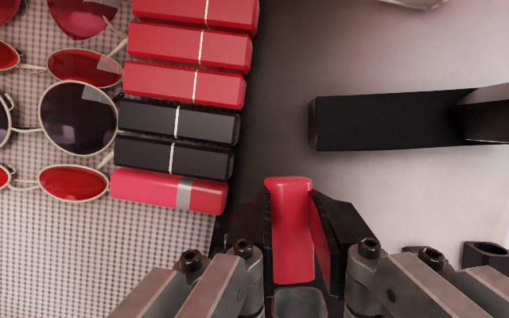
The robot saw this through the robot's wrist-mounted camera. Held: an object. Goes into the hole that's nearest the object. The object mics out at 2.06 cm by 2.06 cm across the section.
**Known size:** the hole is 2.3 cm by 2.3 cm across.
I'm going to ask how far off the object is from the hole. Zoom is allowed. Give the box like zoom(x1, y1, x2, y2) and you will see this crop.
zoom(210, 68, 460, 318)
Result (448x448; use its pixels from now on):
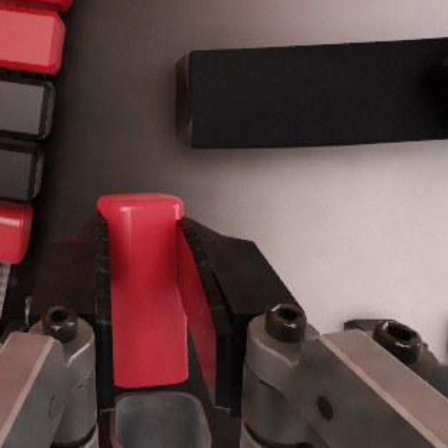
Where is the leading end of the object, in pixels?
(143, 366)
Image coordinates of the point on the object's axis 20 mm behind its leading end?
(141, 293)
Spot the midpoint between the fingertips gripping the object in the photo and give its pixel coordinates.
(136, 222)
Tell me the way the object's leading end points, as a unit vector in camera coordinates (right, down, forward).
[0.03, 1.00, 0.02]
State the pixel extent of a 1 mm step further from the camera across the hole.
2.5
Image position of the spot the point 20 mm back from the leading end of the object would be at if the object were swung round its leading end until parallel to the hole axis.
(140, 295)
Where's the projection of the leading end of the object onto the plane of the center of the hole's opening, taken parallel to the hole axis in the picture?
(145, 420)
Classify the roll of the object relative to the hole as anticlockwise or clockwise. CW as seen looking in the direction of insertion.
Anticlockwise
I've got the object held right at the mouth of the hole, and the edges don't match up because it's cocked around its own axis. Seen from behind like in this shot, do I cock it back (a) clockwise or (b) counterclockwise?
a
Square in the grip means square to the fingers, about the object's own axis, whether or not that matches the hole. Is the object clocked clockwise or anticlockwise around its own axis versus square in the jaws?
Anticlockwise
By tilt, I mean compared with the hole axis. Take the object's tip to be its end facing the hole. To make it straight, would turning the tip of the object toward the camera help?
No
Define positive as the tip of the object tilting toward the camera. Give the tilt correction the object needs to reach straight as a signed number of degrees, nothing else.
-6
